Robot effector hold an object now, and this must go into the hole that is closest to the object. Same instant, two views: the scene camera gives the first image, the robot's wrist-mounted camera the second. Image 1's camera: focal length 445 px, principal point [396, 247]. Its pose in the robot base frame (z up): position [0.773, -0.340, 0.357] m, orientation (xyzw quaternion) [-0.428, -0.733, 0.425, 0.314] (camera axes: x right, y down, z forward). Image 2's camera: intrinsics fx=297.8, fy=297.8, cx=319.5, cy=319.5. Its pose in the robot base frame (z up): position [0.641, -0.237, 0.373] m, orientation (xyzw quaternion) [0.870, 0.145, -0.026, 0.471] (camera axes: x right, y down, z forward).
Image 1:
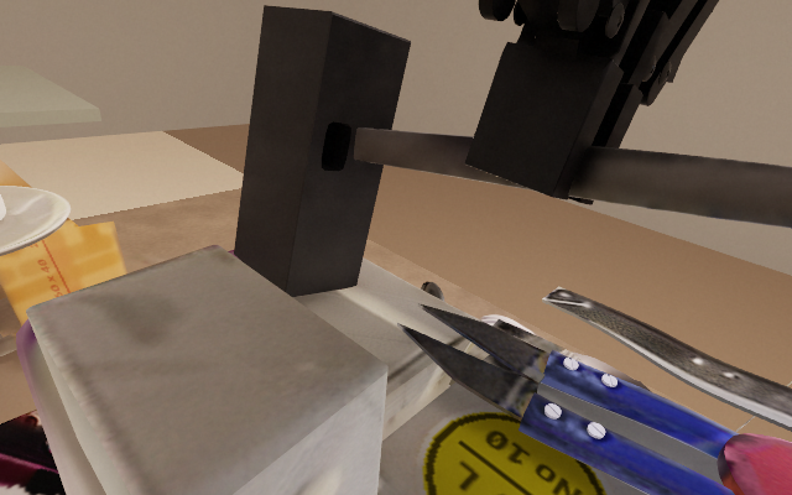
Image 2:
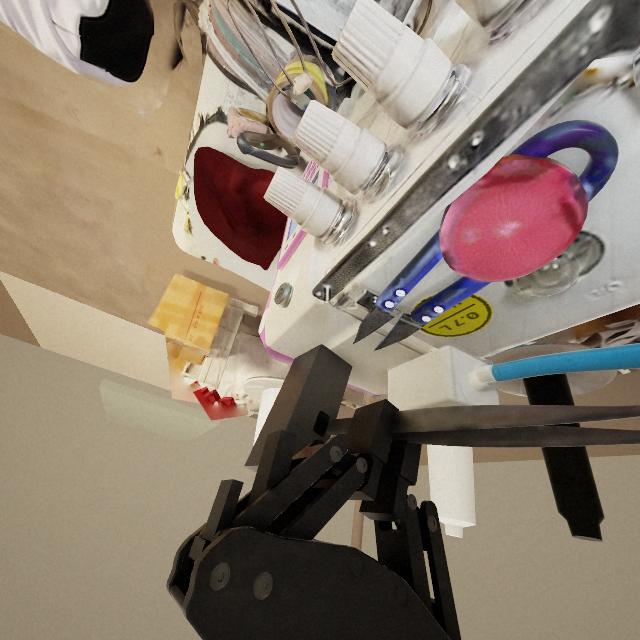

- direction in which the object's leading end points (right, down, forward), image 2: [-0.45, 0.31, 0.84]
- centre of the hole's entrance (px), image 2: [321, 423]
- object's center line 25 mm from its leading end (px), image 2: [356, 426]
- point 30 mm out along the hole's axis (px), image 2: [357, 415]
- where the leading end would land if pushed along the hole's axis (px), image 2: [320, 428]
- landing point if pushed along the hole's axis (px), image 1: [337, 135]
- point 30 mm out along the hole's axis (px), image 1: [414, 180]
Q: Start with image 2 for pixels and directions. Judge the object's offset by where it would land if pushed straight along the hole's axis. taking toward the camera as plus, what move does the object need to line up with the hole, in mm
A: -1.5 mm
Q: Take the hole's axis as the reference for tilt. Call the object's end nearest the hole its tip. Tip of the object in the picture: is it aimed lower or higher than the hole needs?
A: higher
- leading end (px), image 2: [330, 427]
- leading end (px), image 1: [358, 144]
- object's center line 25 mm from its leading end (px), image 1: [439, 154]
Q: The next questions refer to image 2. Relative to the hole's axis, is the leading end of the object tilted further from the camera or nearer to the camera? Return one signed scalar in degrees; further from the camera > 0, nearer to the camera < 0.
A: 9
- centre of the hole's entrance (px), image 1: [336, 147]
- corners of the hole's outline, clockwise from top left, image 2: [319, 409], [330, 416], [323, 438], [312, 430]
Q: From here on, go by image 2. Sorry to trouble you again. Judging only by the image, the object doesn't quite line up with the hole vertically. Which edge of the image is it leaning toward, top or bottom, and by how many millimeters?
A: Bottom, 2.6 mm
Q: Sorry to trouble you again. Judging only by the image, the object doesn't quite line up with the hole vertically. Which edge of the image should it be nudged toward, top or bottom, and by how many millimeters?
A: Top, 2.6 mm
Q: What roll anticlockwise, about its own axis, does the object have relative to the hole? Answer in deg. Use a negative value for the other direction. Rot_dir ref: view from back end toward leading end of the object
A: -2
